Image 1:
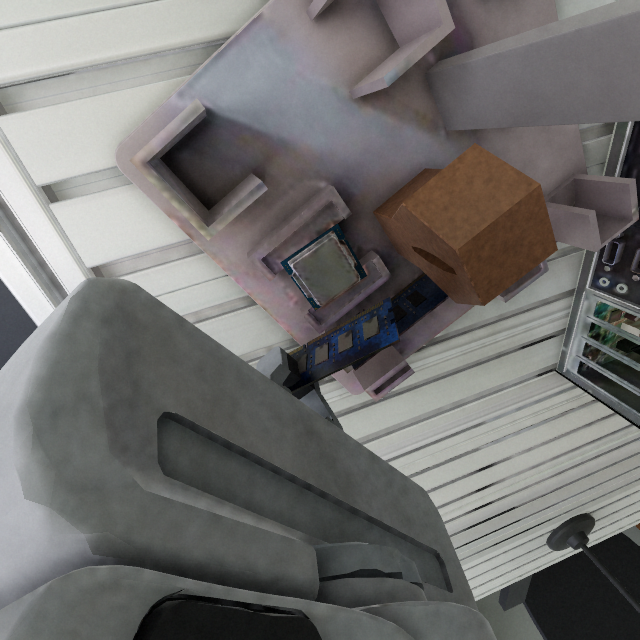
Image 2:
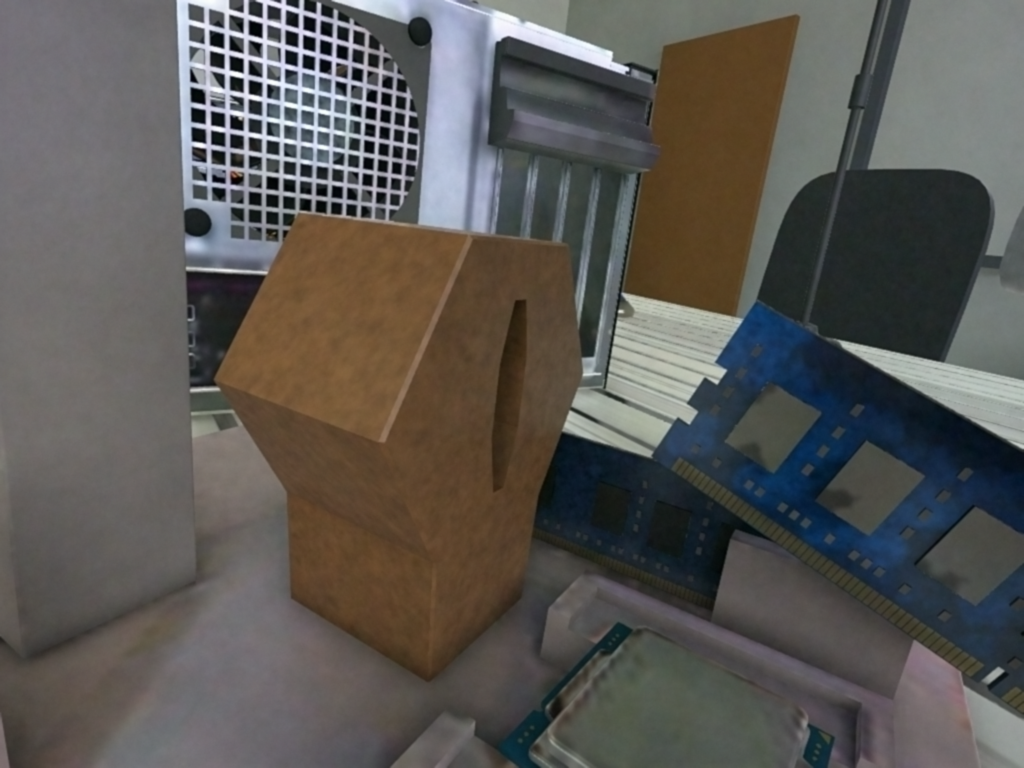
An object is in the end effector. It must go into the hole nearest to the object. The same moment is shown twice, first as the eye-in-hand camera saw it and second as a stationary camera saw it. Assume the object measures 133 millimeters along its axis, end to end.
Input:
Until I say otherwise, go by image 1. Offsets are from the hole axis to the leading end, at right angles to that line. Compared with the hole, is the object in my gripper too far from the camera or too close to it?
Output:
It's too close to the camera.
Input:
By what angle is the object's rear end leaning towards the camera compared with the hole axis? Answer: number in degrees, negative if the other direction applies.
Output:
-20
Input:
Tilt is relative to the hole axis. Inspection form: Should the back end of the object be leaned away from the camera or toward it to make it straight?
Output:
The back end should be leaned 20° toward the camera.
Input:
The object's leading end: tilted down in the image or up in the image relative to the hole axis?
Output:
Down
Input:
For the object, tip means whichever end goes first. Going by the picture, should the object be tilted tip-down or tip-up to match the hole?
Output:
tip-up
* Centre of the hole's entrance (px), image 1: (432, 259)
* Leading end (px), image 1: (394, 317)
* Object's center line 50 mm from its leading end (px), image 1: (311, 360)
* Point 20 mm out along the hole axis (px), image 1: (398, 286)
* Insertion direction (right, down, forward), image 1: [0.78, -0.62, -0.09]
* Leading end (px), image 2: (700, 382)
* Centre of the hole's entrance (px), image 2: (509, 399)
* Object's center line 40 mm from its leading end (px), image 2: (955, 543)
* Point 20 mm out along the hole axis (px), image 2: (612, 428)
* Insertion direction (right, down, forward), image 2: [-0.84, -0.23, 0.49]
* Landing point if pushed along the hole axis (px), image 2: (532, 343)
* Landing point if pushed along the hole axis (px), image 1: (448, 275)
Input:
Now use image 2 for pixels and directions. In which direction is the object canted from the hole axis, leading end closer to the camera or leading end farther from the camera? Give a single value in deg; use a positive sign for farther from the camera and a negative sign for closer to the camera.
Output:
-10
